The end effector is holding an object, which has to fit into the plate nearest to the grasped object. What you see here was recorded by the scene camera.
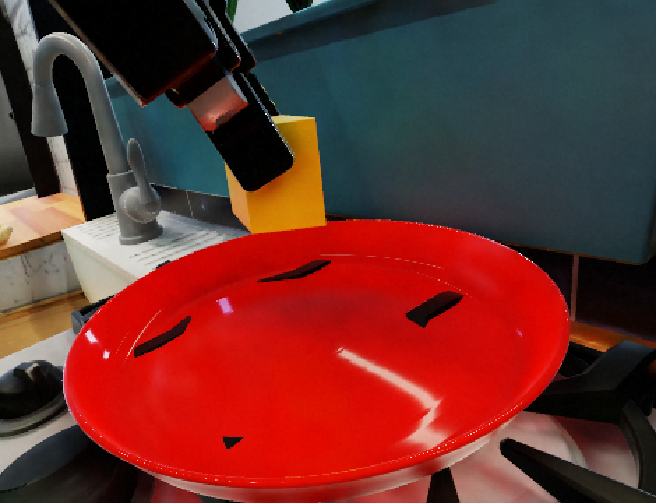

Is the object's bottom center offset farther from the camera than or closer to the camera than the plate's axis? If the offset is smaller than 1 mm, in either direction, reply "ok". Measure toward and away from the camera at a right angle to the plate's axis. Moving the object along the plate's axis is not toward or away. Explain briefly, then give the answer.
Bottom at (274, 218), plate at (293, 296)
Gap along the axis ≈ 27.9 mm
Pushed straight in, it lands at (285, 278)
Its miss has a component of 19.4 px farther from the camera
Scale that way ≈ 1.01 px/mm
Offset = 19.4 / 1.01 = 19.2 mm
Answer: Farther
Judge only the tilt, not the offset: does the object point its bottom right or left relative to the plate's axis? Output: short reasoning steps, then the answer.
Bottom at (274, 218)
10 mm back along its center line: (271, 195)
If it were straight, that would be at (270, 196)
The difference has a component of 0.9 px right
At about 2.41 px/mm, that's 0.9 / 2.41 = 0.4 mm
Its tail end leans asin(0.4 / 10) = 2° that way, so its bottom points left
Answer: Left
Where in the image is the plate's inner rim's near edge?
(326, 473)
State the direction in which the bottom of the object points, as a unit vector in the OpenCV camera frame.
[0.16, 0.93, 0.33]
